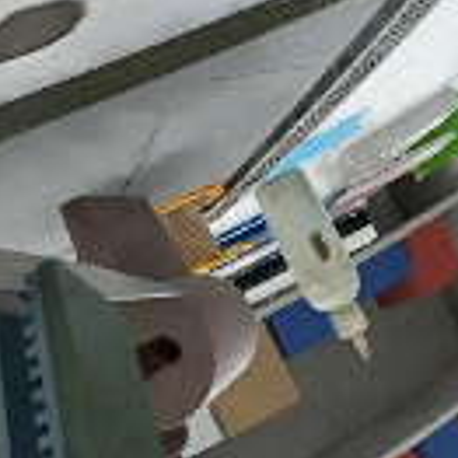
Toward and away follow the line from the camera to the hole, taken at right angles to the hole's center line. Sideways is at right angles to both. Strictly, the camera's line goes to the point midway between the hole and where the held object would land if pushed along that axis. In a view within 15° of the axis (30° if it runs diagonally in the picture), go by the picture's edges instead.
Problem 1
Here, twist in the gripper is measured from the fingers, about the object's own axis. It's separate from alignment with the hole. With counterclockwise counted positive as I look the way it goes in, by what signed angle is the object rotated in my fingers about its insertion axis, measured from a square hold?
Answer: 5°

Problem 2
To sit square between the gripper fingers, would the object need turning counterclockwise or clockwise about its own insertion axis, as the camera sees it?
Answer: Clockwise

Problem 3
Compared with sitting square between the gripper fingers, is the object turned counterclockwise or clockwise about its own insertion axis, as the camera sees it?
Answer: Counterclockwise

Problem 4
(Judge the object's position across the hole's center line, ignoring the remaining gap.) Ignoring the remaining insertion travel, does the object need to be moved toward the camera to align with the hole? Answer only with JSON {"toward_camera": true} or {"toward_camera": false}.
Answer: {"toward_camera": false}

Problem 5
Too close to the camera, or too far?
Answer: Too close.

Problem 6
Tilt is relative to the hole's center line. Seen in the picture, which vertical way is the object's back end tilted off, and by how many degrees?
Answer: Up, 10°

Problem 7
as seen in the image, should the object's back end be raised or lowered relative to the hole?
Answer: it should be lowered.

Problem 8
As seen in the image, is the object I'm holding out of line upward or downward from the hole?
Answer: upward
